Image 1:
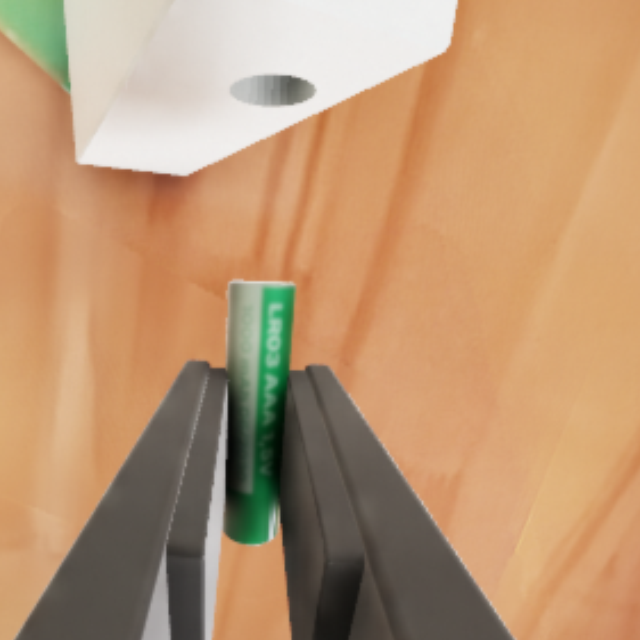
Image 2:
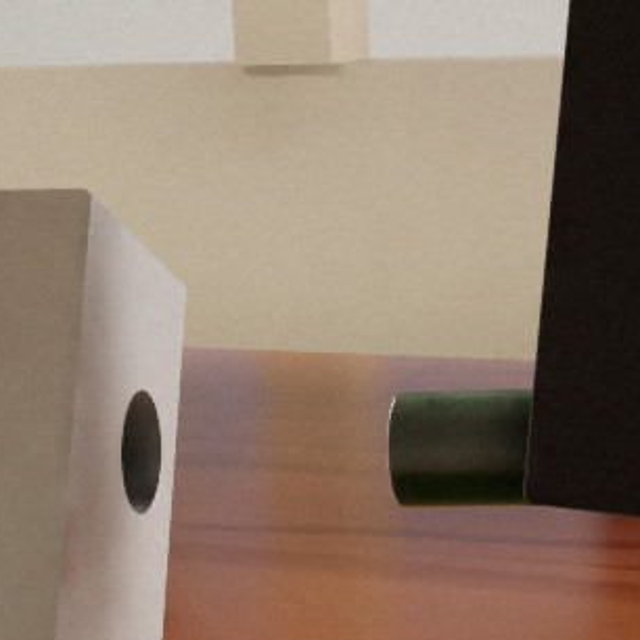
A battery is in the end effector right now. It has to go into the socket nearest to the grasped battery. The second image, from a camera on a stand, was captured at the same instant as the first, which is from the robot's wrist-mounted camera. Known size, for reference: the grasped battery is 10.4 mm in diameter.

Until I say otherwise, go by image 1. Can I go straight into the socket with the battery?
Yes. It's lined up and straight, so slide it straight in.
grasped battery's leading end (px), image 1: (261, 281)
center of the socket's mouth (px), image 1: (272, 92)
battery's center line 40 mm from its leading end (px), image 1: (250, 514)
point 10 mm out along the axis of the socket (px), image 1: (267, 176)
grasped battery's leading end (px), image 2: (396, 450)
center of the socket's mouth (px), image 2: (142, 452)
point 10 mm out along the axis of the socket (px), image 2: (245, 453)
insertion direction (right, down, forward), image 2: [-0.98, -0.01, 0.18]
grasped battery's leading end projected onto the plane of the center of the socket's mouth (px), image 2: (141, 447)
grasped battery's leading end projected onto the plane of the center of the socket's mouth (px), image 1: (272, 90)
